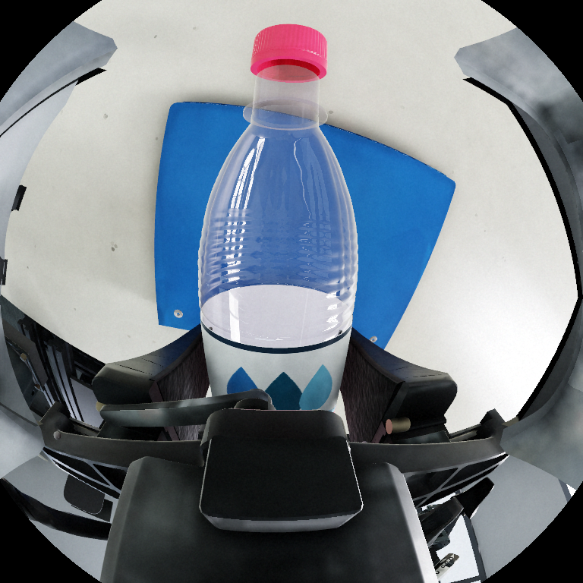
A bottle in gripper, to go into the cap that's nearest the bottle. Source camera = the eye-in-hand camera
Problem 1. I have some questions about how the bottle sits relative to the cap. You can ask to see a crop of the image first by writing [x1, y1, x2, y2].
[170, 0, 430, 260]
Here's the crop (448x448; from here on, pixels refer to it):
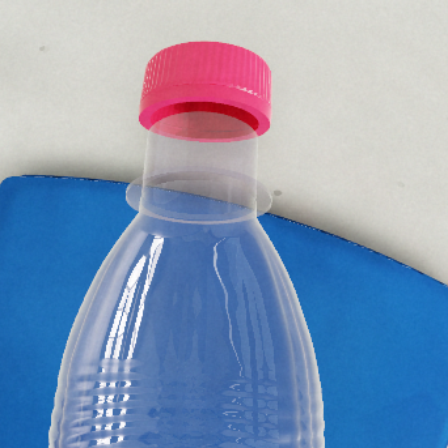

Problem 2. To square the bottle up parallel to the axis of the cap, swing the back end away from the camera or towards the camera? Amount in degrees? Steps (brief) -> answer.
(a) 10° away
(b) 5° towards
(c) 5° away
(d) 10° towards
If it were straight, the bottle would be seen about 69° from end-on
It's seen about 59° from end-on
Its back end leans 69 - 59 = 10° towards the camera, so its leading end points away from the camera
Answer: a

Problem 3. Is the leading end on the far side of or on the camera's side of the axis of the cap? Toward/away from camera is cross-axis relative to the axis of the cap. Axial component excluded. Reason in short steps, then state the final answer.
Leading end at (202, 139), cap at (204, 122)
Gap along the axis ≈ 7.0 mm
Pushed straight in, it lands at (204, 114)
Its miss has a component of 7.1 px towards the camera
Scale that way ≈ 1.48 px/mm
Offset = 7.1 / 1.48 = 4.8 mm
Answer: Camera's side
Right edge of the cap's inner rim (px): (258, 127)
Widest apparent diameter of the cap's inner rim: 109 px
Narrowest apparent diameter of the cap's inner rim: 38 px
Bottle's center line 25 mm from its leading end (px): (196, 231)
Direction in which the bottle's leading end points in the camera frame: [0.05, -0.95, -0.32]
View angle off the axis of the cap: 67°
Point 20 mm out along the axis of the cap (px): (199, 192)
